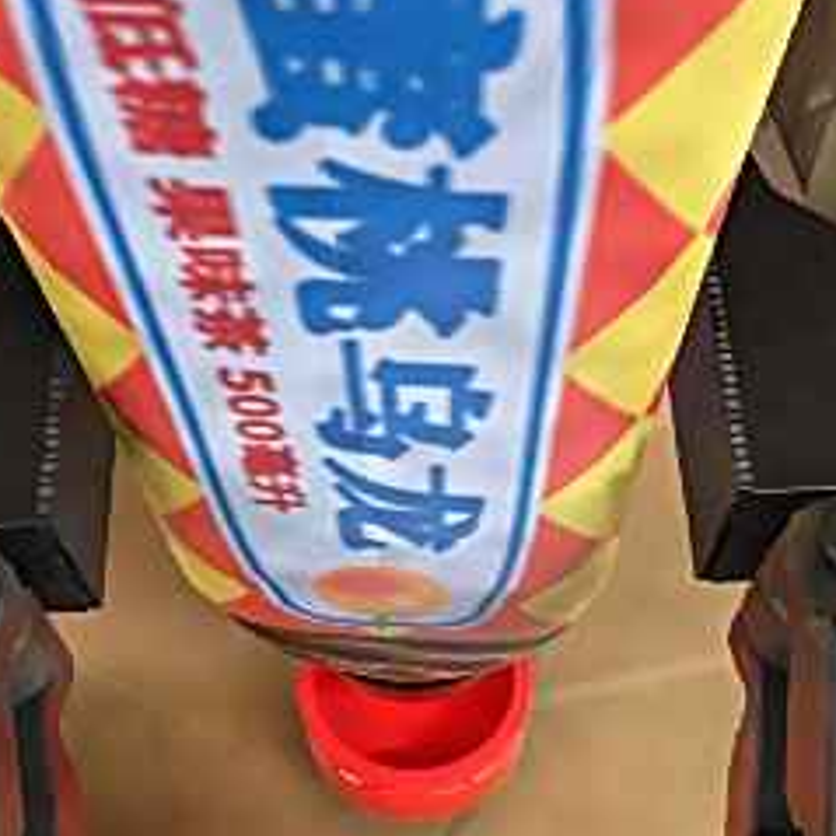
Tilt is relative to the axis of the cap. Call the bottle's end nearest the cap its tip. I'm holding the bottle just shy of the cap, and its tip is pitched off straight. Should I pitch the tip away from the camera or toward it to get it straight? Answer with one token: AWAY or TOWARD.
TOWARD

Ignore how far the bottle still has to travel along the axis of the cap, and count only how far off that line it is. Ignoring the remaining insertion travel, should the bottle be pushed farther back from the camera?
No.
